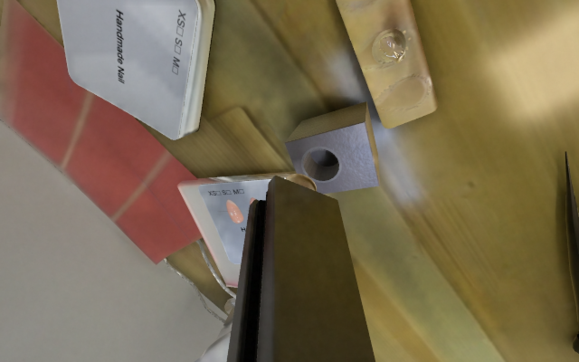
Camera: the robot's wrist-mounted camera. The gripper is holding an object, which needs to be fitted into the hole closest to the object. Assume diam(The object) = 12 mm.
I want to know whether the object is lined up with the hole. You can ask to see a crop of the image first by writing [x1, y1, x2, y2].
[260, 110, 360, 210]
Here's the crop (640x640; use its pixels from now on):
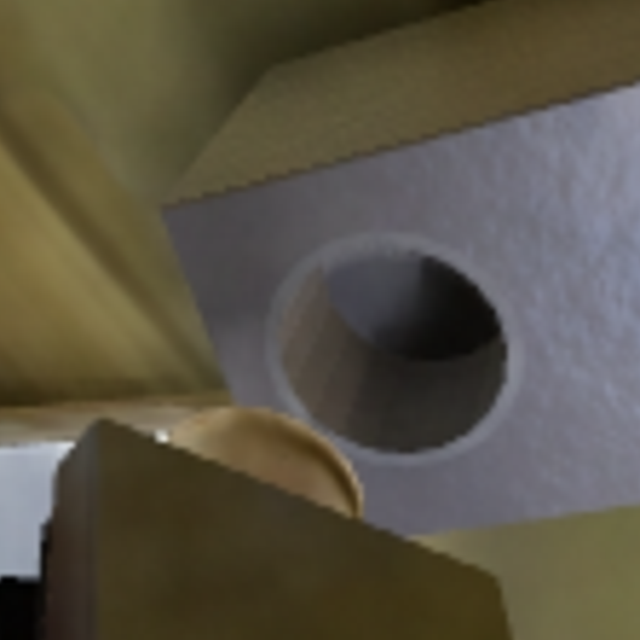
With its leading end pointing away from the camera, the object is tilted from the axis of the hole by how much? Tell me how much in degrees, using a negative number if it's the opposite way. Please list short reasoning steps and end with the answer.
If it were straight, the object would be seen about 36° from end-on
It's seen about 41° from end-on
Its back end leans 41 - 36 = 5° further from the camera, so its leading end points nearer to the camera
=> -5
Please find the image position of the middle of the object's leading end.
(256, 495)
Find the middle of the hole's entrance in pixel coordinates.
(390, 354)
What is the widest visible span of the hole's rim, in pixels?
230 px
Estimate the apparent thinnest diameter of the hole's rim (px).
202 px
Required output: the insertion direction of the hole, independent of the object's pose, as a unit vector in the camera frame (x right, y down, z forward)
[0.29, -0.51, 0.81]
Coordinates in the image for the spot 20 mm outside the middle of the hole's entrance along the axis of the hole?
(327, 518)
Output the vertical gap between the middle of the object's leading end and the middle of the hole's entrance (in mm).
21.9 mm
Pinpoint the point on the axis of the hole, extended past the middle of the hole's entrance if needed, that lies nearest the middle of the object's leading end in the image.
(319, 537)
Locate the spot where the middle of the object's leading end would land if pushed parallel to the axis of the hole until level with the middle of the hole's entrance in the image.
(339, 319)
